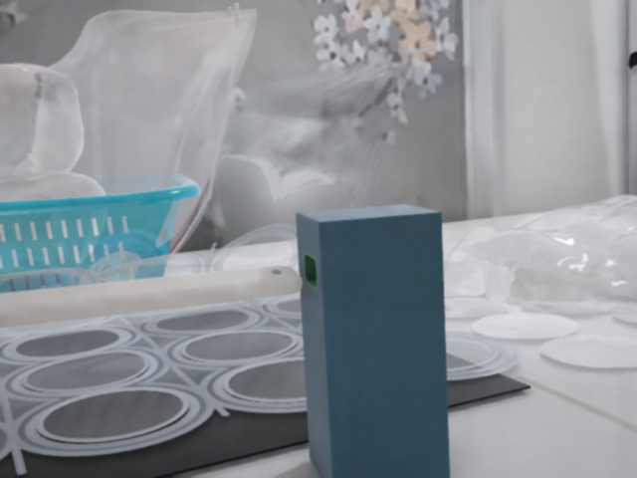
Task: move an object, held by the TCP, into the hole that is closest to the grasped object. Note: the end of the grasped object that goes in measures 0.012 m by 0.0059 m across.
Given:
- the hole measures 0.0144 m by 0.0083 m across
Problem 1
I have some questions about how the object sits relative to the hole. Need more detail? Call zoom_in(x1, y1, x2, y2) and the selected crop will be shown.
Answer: zoom_in(100, 150, 320, 370)
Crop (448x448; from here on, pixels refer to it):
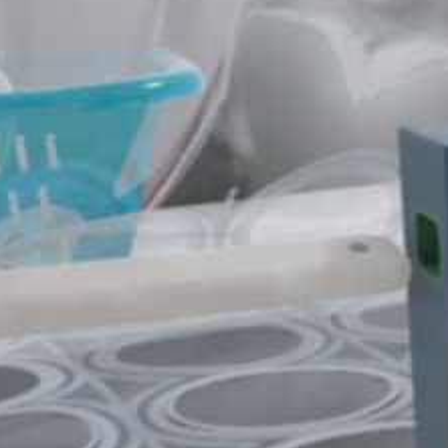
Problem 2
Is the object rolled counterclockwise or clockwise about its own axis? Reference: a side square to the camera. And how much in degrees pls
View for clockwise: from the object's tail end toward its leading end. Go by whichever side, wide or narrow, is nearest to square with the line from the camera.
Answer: clockwise, 26°
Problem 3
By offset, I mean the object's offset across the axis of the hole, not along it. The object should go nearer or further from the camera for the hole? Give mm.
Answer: Nearer, 3 mm.
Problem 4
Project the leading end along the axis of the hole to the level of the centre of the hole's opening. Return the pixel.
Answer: [425, 258]
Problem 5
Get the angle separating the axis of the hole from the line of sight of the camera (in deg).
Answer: 77°
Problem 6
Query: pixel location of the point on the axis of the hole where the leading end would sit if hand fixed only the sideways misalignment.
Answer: [404, 246]
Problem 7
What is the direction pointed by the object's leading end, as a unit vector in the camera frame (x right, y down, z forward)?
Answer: [0.92, -0.08, 0.38]
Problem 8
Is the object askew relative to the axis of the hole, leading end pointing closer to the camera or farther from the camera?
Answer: farther
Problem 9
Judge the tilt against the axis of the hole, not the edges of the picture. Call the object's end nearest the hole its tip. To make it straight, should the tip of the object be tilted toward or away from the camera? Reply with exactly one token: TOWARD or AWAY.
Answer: TOWARD
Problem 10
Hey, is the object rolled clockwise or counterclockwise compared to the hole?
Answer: clockwise
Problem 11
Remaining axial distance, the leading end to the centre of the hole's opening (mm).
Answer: 3 mm
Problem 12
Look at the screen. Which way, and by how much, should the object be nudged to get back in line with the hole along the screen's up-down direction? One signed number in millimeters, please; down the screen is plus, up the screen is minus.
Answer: -2 mm
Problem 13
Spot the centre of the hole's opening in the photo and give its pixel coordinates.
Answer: [427, 244]
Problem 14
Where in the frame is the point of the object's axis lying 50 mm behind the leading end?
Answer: [61, 298]
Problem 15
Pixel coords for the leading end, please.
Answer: [402, 261]
